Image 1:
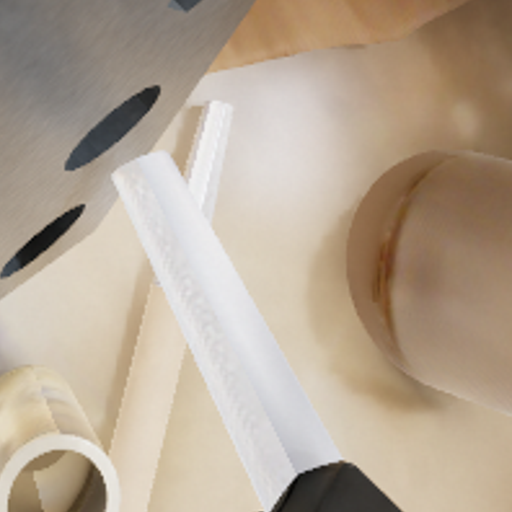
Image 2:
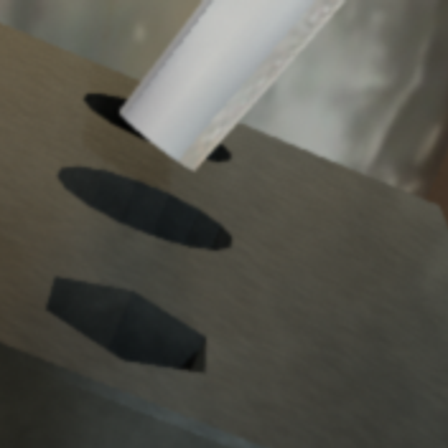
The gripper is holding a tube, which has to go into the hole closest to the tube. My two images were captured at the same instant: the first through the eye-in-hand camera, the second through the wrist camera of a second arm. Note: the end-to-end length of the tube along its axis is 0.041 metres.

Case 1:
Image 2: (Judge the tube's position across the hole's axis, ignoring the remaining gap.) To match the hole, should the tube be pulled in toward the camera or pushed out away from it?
Pulled in

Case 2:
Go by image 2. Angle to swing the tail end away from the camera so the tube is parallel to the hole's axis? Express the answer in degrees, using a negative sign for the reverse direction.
-5

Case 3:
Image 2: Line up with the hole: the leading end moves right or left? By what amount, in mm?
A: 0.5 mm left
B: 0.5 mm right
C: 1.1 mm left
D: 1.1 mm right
D

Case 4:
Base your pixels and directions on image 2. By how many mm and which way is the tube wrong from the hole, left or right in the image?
1.1 mm left

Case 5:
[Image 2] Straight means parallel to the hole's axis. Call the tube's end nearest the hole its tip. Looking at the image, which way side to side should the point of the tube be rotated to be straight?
Right

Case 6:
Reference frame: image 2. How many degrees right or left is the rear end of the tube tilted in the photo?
16° right.
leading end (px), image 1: [139, 163]
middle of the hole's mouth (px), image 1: [114, 128]
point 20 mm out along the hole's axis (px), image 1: [265, 289]
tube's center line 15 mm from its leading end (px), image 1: [214, 308]
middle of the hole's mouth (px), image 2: [146, 207]
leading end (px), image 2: [155, 142]
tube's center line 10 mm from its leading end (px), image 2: [256, 19]
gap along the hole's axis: 3.8 mm
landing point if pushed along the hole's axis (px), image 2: [133, 193]
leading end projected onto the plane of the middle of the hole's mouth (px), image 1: [113, 135]
